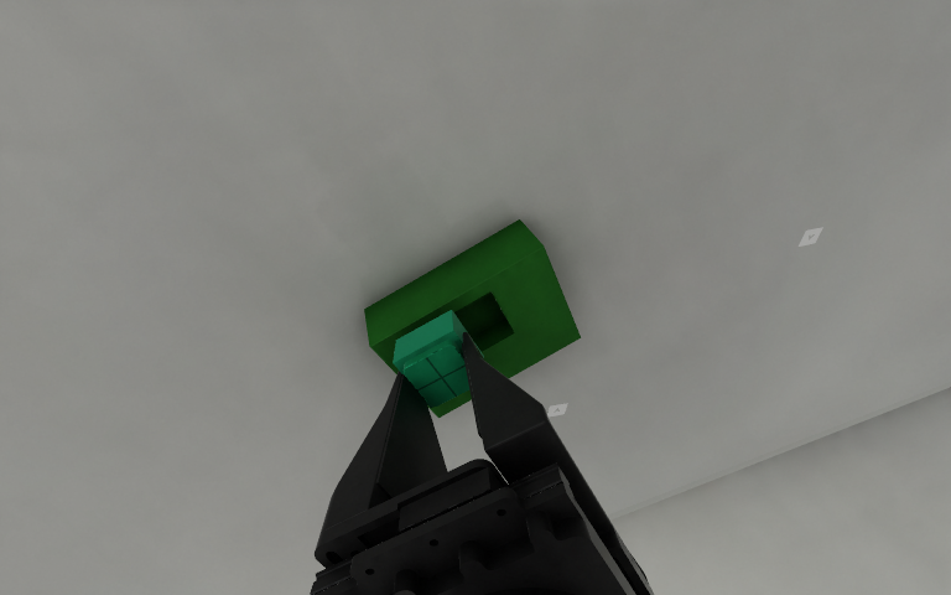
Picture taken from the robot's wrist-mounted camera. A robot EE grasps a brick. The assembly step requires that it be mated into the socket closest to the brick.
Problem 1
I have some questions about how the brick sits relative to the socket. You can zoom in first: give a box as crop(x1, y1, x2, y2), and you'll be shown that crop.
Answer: crop(300, 200, 600, 500)
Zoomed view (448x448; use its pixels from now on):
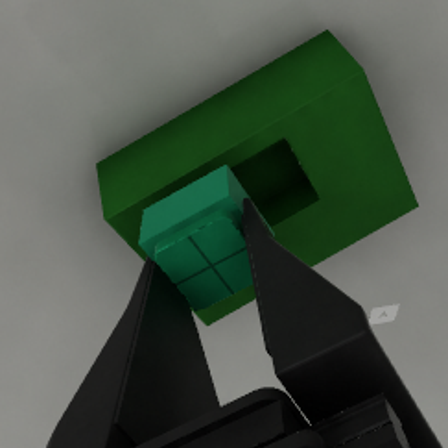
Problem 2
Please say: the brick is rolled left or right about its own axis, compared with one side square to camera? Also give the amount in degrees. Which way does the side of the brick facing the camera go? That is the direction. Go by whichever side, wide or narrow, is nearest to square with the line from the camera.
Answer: 30 degrees left
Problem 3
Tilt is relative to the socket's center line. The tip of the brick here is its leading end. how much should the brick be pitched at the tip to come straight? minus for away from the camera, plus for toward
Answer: +12°
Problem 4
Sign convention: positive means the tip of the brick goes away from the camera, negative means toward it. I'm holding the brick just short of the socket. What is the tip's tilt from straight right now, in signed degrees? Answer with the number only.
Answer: 12
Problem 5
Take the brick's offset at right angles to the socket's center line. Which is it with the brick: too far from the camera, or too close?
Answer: Too close to the camera, 7.7 mm.
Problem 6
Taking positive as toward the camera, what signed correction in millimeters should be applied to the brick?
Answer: -7.7 mm
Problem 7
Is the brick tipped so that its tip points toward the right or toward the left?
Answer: Its tip points toward the right.
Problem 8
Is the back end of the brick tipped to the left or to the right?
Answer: left
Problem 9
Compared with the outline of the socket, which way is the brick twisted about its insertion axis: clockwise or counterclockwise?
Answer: It's twisted counterclockwise.
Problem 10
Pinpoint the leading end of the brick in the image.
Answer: (210, 221)
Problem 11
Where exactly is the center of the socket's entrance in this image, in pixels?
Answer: (261, 193)
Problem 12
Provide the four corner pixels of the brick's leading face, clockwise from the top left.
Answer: (143, 209), (226, 163), (274, 233), (195, 274)
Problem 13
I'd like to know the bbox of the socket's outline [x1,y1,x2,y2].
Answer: [196, 136, 320, 245]
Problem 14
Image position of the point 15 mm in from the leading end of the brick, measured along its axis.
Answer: (211, 248)
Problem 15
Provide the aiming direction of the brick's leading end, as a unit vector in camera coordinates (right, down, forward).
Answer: [-0.09, -0.45, 0.89]
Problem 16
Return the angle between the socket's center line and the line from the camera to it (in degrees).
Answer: 43
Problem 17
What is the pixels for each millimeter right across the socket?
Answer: 2.8
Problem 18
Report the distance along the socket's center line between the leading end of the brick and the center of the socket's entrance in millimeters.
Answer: 11.1 mm
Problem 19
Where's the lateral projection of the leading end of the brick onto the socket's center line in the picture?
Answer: (270, 213)
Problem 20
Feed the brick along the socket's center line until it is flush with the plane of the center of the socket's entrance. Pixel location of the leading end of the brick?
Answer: (202, 200)
